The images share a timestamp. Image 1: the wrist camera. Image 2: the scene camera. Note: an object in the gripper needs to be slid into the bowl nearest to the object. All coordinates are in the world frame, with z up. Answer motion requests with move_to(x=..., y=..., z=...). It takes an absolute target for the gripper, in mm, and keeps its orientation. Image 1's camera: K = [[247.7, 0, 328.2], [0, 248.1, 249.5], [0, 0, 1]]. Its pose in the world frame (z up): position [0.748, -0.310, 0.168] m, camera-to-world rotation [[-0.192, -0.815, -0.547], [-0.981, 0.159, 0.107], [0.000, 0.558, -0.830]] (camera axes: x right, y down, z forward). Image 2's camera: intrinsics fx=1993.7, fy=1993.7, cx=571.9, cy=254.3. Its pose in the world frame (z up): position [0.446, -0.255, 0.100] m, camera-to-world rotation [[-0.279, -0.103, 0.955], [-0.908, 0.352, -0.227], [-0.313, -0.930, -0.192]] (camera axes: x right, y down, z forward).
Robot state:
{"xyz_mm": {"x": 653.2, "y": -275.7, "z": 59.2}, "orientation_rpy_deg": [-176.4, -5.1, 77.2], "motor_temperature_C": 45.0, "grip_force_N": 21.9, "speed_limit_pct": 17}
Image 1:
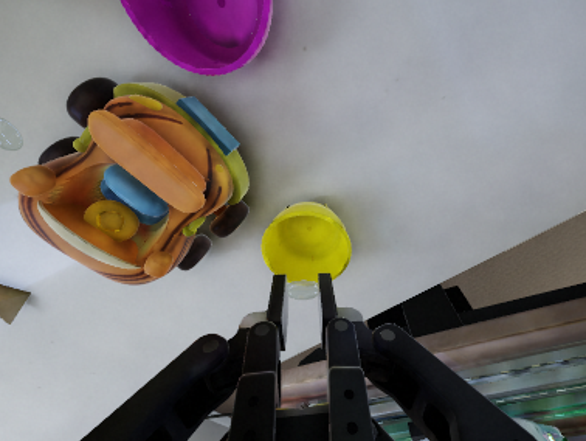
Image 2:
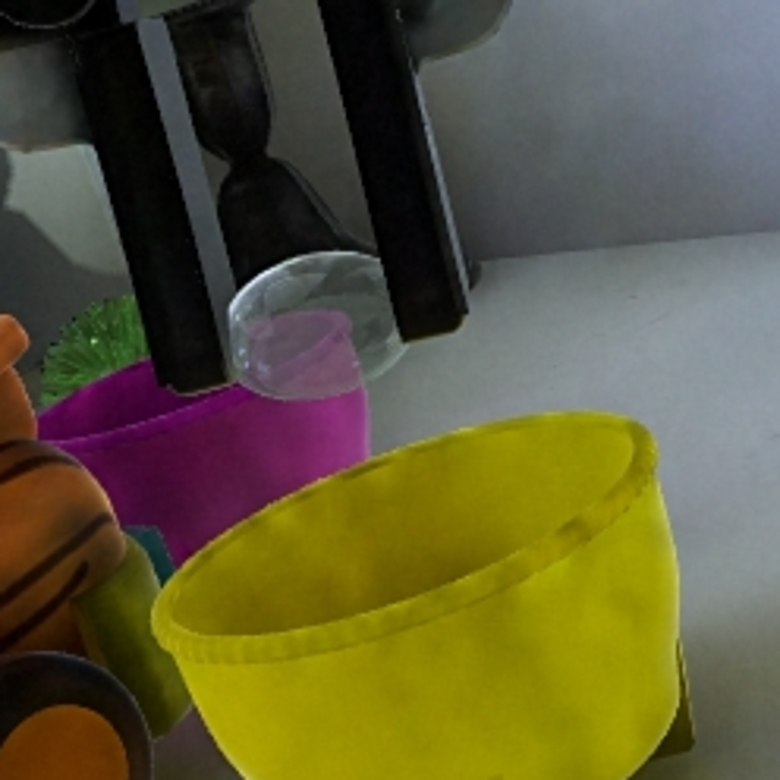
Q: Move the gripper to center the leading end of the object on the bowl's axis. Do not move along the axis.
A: move_to(x=660.4, y=-277.8, z=59.2)
